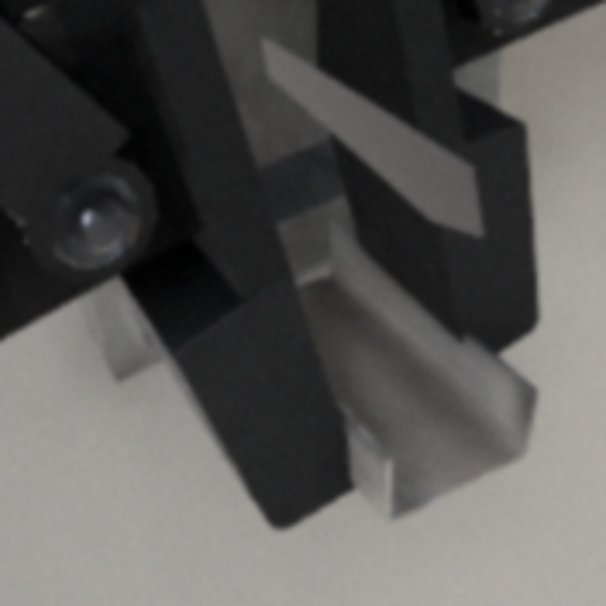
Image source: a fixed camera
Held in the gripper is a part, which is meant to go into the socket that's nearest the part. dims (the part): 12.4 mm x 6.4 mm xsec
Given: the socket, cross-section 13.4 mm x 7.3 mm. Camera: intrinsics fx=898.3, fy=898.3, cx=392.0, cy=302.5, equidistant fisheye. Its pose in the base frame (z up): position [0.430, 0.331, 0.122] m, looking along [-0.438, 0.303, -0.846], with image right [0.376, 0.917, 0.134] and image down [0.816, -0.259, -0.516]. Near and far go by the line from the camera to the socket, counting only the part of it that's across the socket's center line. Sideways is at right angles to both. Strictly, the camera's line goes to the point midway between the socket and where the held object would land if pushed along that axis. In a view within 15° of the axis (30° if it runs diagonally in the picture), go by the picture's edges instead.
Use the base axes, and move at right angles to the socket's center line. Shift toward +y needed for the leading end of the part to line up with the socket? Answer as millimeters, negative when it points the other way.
6.4
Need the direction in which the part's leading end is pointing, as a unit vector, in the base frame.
[-0.90, -0.17, -0.39]
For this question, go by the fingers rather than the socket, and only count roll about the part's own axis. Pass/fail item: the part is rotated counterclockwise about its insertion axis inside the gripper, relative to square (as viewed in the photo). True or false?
False
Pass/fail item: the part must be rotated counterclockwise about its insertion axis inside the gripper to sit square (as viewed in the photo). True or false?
True
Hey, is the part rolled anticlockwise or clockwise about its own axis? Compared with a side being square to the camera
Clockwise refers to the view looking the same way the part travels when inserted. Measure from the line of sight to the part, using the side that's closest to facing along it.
clockwise
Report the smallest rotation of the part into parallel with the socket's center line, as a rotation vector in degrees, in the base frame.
[-2, 7, 1]
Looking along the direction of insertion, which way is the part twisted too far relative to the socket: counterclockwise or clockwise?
clockwise
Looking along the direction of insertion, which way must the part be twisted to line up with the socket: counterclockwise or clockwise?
counterclockwise
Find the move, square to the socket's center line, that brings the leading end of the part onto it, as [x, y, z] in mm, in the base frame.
[-1.6, 6.4, 0.8]
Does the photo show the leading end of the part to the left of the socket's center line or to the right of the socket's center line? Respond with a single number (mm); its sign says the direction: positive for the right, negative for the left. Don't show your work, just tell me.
-6.3
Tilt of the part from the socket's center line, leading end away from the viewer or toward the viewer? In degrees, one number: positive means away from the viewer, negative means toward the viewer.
6
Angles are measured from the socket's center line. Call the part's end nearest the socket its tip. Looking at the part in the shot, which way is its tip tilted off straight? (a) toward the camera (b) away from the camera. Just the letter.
b
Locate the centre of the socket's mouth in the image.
(292, 186)
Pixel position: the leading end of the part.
(274, 267)
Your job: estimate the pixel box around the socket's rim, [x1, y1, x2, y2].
[225, 130, 352, 242]
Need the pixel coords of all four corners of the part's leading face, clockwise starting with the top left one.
(206, 257), (334, 216), (336, 276), (213, 318)
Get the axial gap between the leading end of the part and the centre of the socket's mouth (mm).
8.1
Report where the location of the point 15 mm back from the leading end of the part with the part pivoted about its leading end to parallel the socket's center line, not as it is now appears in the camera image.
(368, 372)
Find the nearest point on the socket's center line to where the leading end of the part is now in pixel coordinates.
(337, 230)
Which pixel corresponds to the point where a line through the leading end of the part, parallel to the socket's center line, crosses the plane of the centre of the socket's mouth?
(232, 220)
